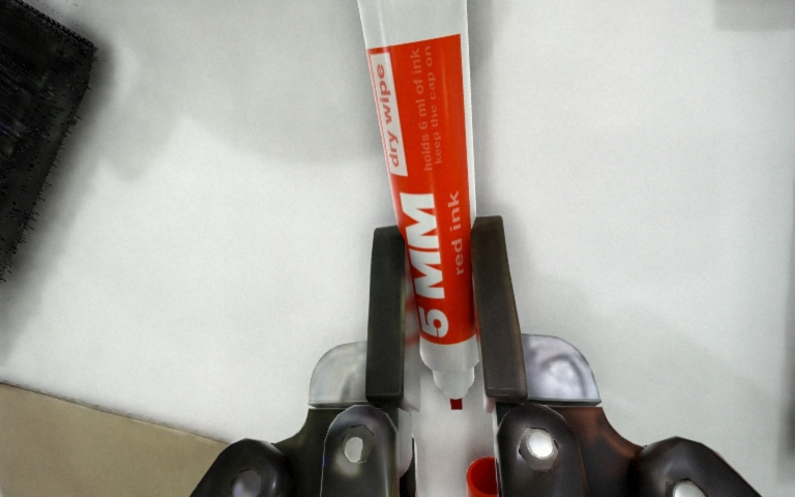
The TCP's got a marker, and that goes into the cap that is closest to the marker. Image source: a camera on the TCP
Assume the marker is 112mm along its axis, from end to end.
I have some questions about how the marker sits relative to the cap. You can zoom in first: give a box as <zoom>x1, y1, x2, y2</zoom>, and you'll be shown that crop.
<zoom>320, 257, 560, 497</zoom>
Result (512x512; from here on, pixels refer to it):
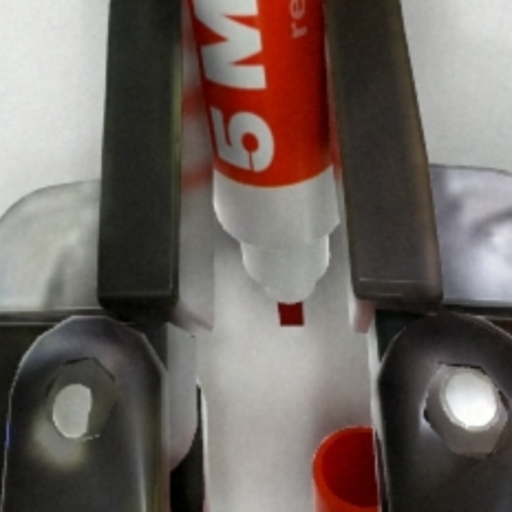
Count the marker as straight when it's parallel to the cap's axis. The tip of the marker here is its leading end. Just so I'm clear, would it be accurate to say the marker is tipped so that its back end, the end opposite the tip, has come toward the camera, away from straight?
Yes
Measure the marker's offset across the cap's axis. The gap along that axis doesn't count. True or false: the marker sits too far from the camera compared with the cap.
True
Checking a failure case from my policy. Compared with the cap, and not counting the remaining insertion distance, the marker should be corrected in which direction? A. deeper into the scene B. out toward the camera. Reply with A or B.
B
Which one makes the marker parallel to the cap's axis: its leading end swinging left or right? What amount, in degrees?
right, 2 degrees
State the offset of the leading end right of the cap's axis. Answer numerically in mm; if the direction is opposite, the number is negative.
-7
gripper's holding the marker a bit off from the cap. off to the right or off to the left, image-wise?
to the left
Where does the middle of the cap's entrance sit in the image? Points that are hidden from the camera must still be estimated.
[363, 467]
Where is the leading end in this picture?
[292, 316]
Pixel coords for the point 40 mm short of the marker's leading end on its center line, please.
[265, 80]
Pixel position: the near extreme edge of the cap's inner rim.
[370, 507]
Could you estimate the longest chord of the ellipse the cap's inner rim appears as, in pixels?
87 px
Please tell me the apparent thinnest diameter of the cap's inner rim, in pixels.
74 px
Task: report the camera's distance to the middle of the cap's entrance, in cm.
14.1 cm
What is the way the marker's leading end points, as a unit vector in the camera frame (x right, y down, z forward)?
[0.15, 0.86, 0.48]
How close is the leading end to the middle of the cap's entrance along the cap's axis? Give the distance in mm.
26 mm
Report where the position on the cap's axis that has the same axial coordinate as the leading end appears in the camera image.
[345, 324]
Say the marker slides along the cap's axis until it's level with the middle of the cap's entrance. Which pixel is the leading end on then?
[313, 457]
